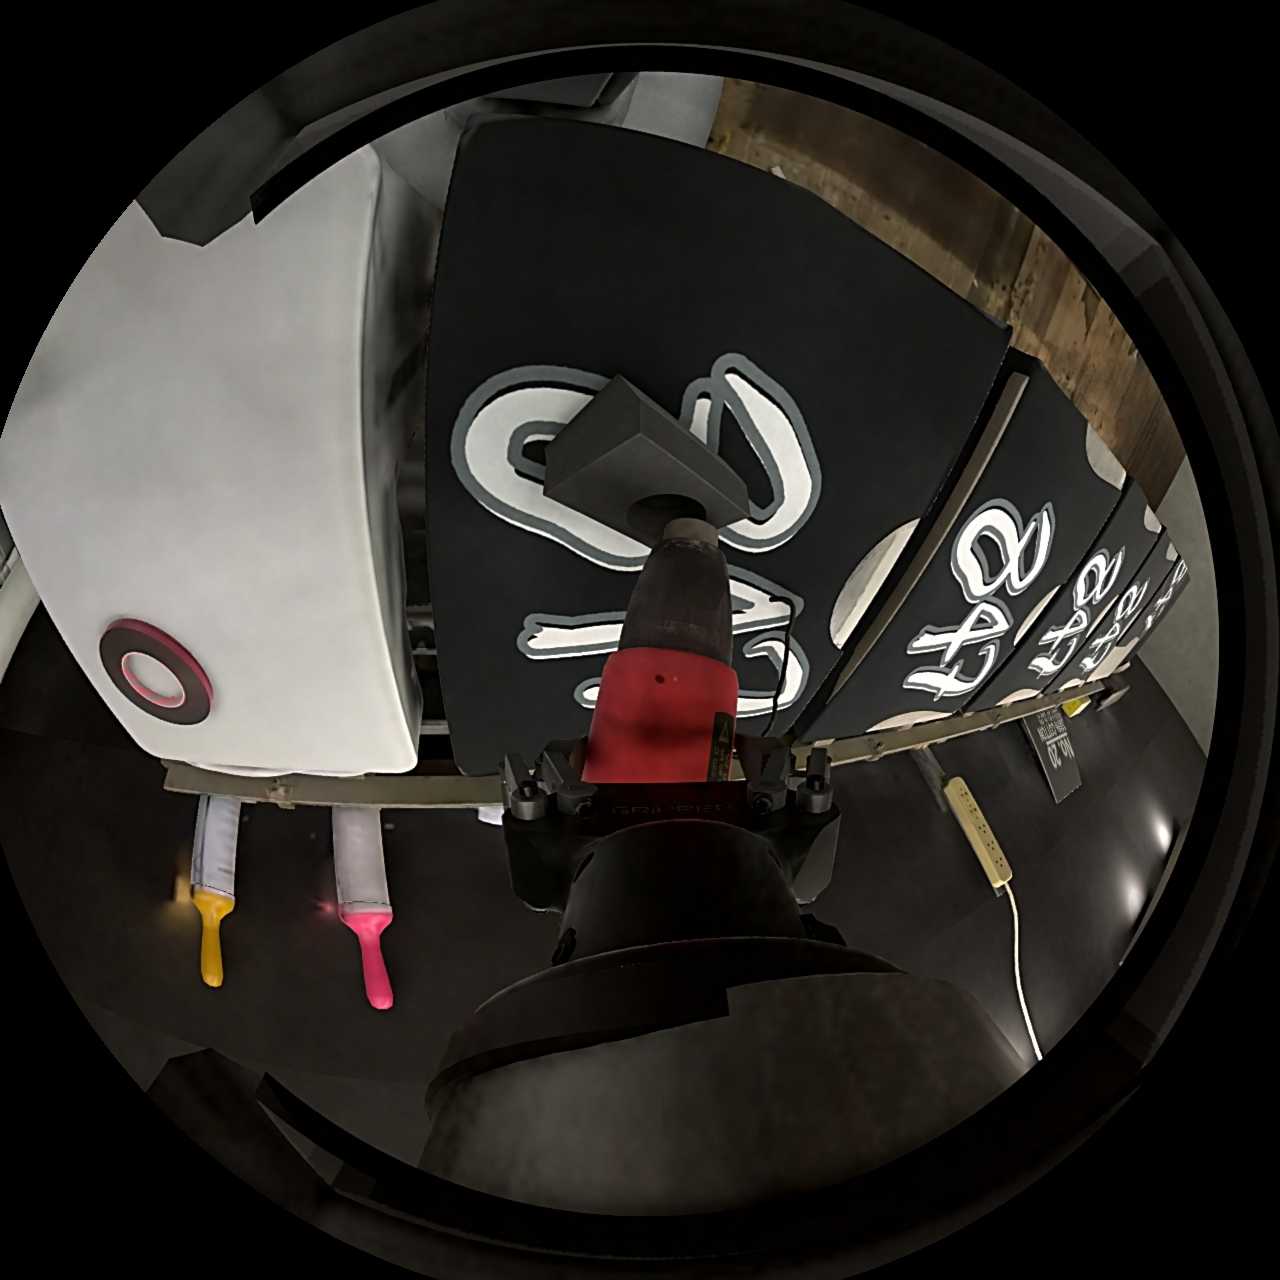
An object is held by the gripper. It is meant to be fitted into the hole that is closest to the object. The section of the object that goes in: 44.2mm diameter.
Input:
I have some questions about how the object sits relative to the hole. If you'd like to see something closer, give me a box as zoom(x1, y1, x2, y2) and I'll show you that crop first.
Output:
zoom(550, 400, 900, 750)
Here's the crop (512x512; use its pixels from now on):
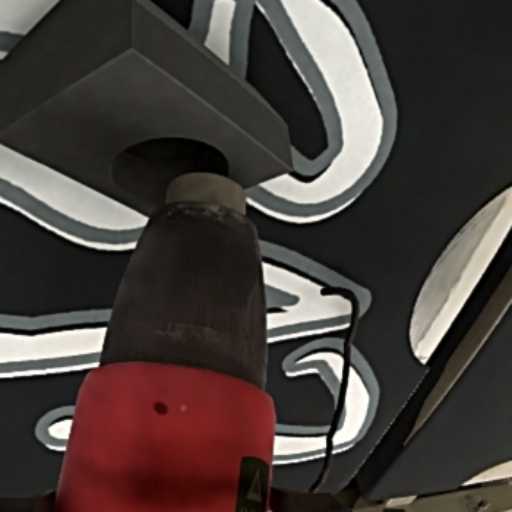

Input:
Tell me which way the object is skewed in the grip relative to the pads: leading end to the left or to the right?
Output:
right

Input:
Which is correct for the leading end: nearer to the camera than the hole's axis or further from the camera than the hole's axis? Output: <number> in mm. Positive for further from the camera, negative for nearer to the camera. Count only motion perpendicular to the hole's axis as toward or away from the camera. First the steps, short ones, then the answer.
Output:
Leading end at (207, 192), hole at (169, 170)
Gap along the axis ≈ 4.5 mm
Pushed straight in, it lands at (206, 183)
Its miss has a component of 14.1 px further from the camera
Scale that way ≈ 1.28 px/mm
Offset = 14.1 / 1.28 = 11.0 mm
Answer: 11.0

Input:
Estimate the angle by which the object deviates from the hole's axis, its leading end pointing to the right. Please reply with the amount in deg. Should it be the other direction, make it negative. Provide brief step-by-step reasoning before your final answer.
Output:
Leading end at (207, 192)
50 mm back along its center line: (191, 307)
If it were straight, that would be at (213, 309)
The difference has a component of 22.2 px to the left
At about 2.67 px/mm, that's 22.2 / 2.67 = 8.3 mm
Its tail end leans asin(8.3 / 50) = 10° that way, so its leading end points to the right
Answer: 10

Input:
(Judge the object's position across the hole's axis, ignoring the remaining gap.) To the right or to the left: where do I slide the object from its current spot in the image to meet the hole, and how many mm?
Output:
To the left, 14.4 mm
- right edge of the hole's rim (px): (229, 168)
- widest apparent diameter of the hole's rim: 119 px
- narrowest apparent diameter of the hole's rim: 62 px
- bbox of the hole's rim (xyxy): [110, 137, 228, 199]
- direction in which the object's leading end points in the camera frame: [0.16, -0.95, 0.27]
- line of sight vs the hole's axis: 58 degrees
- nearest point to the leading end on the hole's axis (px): (170, 180)
